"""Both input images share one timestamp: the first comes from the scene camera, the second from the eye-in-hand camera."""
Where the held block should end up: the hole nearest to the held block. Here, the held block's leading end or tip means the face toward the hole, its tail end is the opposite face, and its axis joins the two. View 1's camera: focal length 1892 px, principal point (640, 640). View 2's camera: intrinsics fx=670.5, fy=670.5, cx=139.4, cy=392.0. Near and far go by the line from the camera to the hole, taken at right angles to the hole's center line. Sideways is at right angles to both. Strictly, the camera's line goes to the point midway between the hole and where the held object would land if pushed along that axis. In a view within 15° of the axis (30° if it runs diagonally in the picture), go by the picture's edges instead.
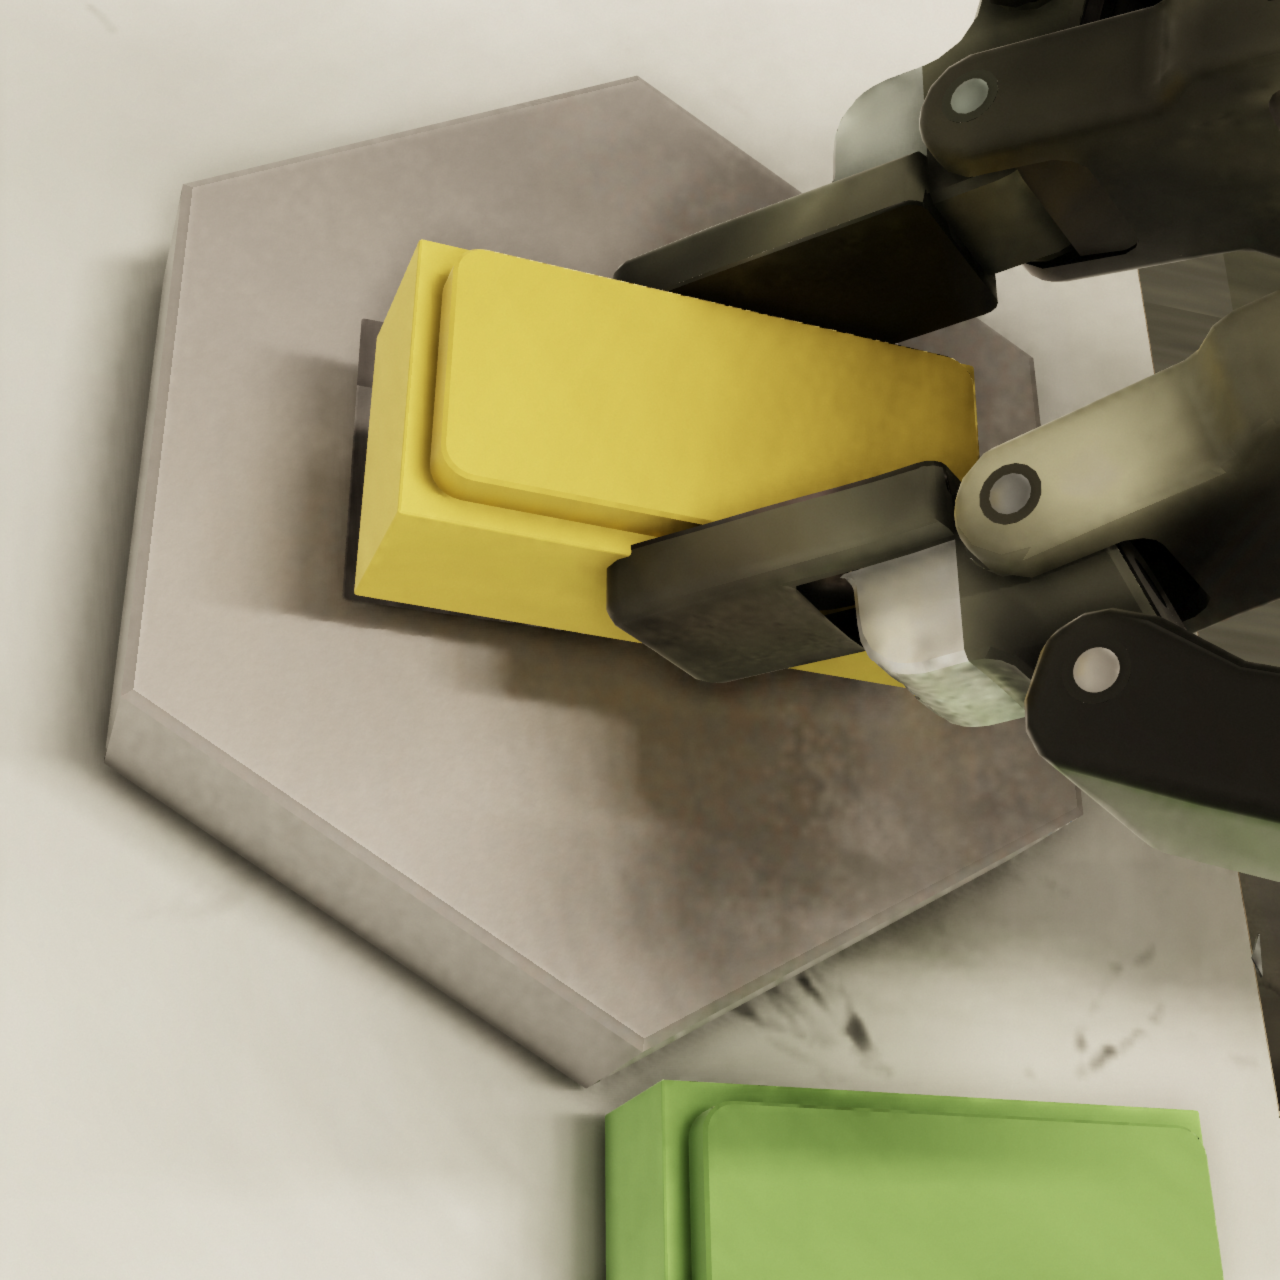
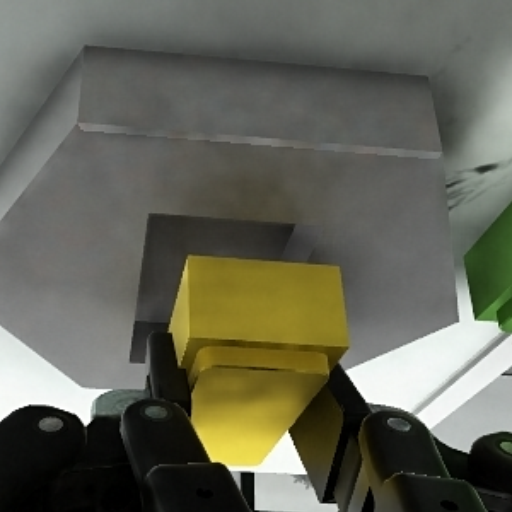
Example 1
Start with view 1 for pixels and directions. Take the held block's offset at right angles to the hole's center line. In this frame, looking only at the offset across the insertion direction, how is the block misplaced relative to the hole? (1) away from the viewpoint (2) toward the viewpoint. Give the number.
2
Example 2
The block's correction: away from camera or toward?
Away from the camera.
